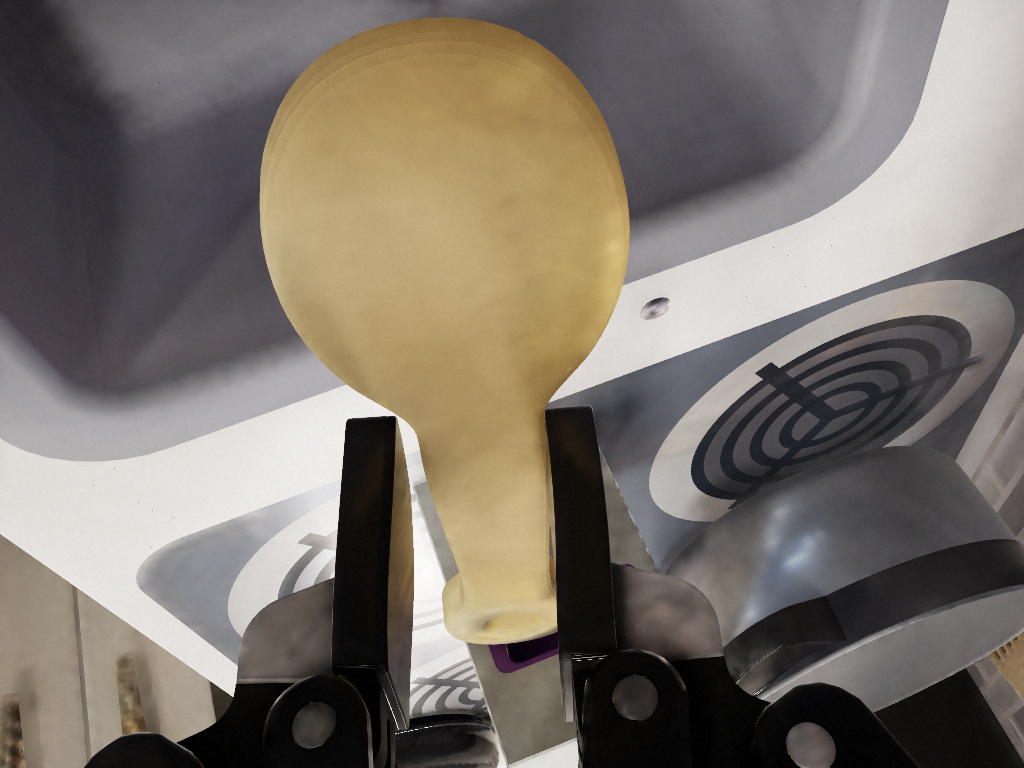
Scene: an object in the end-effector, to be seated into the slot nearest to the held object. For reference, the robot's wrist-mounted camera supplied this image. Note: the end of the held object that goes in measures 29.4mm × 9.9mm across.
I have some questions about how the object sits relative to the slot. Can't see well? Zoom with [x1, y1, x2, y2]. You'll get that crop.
[340, 398, 710, 768]
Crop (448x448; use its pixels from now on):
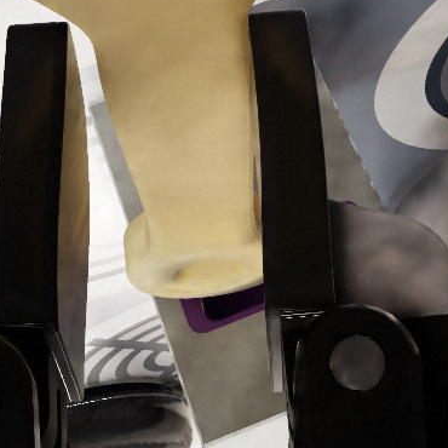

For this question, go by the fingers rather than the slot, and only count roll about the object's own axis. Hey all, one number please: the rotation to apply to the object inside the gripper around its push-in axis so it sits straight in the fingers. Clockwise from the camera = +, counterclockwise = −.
4°

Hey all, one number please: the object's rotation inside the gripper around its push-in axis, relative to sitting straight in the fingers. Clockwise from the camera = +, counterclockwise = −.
-4°

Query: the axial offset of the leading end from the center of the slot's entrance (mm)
2 mm

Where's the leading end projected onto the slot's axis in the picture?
[274, 261]

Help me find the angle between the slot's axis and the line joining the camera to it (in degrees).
19 deg

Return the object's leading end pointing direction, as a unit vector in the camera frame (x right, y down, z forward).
[0.05, 0.54, 0.84]

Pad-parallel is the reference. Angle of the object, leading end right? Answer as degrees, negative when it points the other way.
+1

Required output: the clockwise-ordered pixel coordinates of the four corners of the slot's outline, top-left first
[187, 267], [339, 207], [364, 262], [208, 324]

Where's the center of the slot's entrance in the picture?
[275, 264]

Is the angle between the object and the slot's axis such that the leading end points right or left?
left

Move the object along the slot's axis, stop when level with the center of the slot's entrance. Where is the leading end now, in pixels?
[213, 277]

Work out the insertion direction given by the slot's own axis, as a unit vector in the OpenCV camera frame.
[0.12, 0.53, 0.84]

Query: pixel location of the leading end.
[211, 273]

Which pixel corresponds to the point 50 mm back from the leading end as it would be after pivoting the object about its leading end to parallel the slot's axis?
[173, 166]

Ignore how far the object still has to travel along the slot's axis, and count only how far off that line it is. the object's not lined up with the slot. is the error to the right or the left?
to the left

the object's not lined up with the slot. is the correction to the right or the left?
to the right

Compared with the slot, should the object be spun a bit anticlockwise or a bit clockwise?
anticlockwise

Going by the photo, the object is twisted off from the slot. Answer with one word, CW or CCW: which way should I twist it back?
CCW

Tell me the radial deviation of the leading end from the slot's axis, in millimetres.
12 mm
